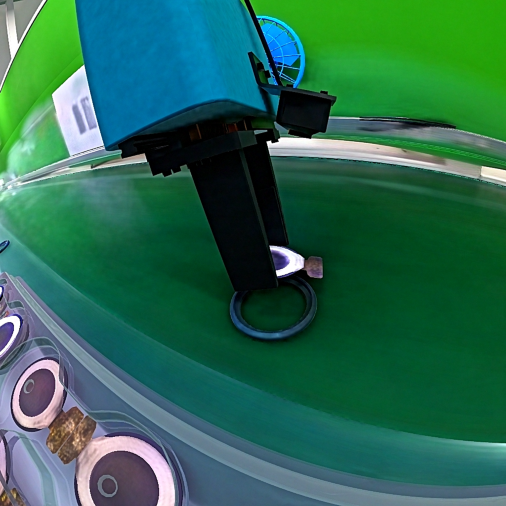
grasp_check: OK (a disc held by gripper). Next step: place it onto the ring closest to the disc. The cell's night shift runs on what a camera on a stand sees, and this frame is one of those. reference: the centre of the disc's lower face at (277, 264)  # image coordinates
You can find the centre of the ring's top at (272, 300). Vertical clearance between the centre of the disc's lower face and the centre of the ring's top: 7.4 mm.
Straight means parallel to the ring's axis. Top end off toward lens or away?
away
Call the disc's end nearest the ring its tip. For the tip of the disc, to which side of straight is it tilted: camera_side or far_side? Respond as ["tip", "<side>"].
["tip", "camera_side"]
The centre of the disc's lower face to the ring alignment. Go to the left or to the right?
Left
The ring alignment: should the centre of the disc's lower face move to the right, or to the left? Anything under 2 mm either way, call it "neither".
Left
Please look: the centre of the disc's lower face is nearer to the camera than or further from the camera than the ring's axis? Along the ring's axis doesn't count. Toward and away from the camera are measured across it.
Further
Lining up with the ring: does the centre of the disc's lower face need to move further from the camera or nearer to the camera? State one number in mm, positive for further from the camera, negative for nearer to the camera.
-22
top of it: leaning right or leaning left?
right
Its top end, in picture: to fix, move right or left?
left
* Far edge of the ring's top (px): (269, 271)
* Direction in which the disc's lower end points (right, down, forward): [0.02, 0.89, 0.45]
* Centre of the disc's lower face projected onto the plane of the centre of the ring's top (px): (278, 273)
